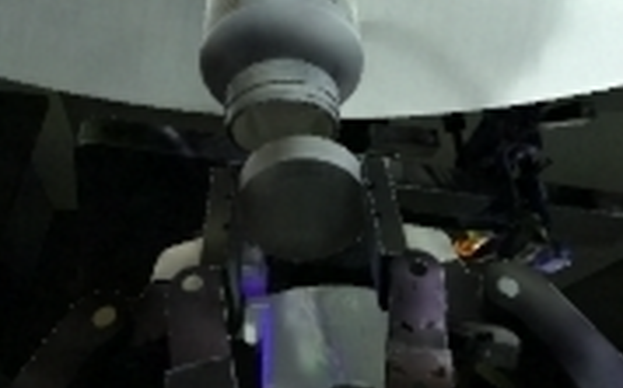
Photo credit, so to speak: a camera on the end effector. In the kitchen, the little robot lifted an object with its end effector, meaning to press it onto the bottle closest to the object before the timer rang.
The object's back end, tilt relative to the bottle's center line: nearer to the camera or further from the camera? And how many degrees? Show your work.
If it were straight, the object would be seen about 61° from end-on
It's seen about 39° from end-on
Its back end leans 61 - 39 = 22° nearer to the camera, so its leading end points further from the camera
Final answer: 22 degrees nearer
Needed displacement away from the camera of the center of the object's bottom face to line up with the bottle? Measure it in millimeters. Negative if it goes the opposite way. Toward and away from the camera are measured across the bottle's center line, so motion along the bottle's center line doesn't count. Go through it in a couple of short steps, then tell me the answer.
Leading end at [301, 188], bottle at [282, 132]
Gap along the axis ≈ 12.8 mm
Pushed straight on, it lands at [300, 153]
Its miss has a component of 21.7 px further from the camera
Scale that way ≈ 1.73 px/mm
Offset = 21.7 / 1.73 = 12.5 mm
Final answer: -12.5
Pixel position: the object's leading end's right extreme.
[365, 186]
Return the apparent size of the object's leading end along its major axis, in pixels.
127
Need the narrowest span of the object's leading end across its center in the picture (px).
101
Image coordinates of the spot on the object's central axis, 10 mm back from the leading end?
[302, 210]
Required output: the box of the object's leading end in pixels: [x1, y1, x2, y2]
[237, 134, 364, 236]
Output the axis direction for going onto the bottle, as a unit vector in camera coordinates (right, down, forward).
[-0.03, -0.75, 0.66]
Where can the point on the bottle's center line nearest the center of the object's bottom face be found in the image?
[283, 168]
